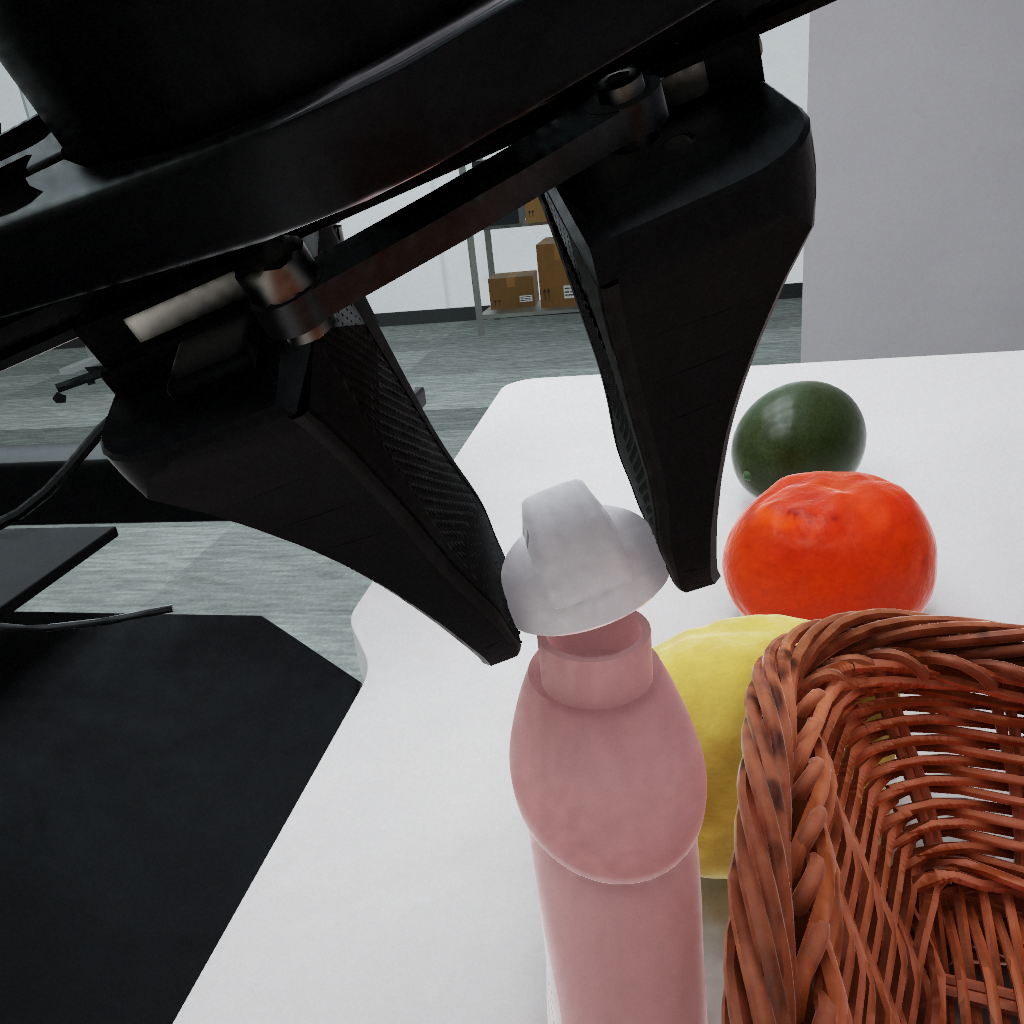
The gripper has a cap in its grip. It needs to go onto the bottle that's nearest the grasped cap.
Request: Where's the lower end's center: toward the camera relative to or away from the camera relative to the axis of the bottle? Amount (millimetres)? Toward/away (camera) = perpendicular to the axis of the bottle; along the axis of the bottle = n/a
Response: Away, 4.1 mm
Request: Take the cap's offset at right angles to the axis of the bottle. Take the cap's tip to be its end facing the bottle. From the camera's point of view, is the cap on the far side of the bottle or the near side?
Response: The far side
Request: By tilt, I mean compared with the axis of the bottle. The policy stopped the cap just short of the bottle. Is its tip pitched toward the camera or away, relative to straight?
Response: Its tip is pitched toward the camera.
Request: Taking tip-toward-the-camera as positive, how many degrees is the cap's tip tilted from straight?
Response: 4 degrees
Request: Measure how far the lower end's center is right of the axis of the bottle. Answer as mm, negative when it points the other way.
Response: 0.0
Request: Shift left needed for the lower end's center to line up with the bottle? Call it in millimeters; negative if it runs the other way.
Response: 0.0
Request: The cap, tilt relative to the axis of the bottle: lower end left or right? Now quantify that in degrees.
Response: Right, 14 degrees
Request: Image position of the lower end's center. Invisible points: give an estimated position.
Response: (590, 594)
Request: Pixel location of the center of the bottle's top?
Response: (593, 630)
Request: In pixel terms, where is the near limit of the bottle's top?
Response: (595, 662)
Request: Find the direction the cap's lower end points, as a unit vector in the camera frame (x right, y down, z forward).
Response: [0.34, 0.89, 0.29]
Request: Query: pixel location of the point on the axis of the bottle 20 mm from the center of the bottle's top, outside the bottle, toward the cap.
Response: (584, 521)
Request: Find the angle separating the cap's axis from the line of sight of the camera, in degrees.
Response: 66 degrees
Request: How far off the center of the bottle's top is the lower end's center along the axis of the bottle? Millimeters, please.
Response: 4.7 mm
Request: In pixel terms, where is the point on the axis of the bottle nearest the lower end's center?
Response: (591, 606)
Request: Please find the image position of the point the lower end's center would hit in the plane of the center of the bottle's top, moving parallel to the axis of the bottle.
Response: (592, 618)
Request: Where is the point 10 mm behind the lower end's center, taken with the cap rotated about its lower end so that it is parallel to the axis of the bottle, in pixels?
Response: (586, 540)
